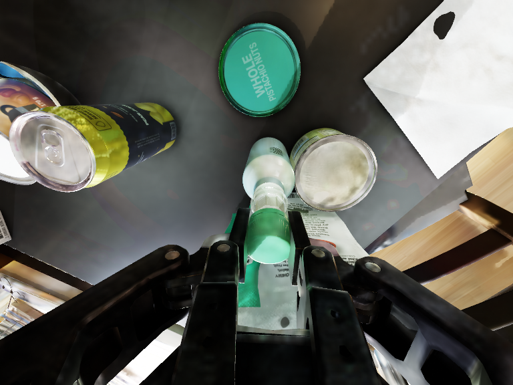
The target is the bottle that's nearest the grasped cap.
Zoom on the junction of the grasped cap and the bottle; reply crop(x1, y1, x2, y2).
crop(210, 190, 310, 290)
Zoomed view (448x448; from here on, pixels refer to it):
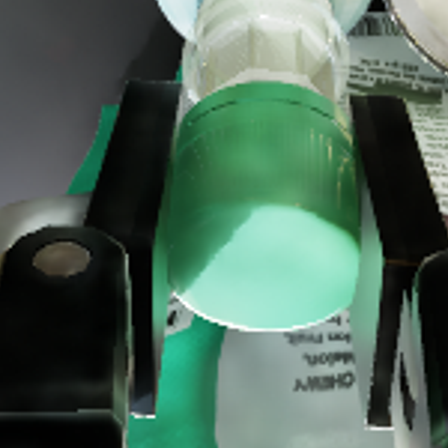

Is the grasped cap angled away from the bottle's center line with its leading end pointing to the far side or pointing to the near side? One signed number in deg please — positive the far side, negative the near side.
-12

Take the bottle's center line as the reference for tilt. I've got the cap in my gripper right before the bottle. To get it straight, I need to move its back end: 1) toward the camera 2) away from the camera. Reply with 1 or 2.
1

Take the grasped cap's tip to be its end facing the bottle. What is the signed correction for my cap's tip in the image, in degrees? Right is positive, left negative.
-2°

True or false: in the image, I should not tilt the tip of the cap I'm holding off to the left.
False

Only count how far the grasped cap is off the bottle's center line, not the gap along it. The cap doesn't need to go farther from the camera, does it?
Yes, it does.

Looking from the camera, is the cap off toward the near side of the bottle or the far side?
Near side

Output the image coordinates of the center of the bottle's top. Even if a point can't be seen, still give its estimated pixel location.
[266, 130]

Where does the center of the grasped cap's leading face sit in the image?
[266, 150]

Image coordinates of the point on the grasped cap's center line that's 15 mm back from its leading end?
[264, 240]

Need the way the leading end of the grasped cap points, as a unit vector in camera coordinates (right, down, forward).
[0.07, -0.60, 0.80]

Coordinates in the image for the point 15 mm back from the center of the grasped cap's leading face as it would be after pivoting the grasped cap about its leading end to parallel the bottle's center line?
[268, 219]

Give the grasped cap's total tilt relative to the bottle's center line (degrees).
13 degrees
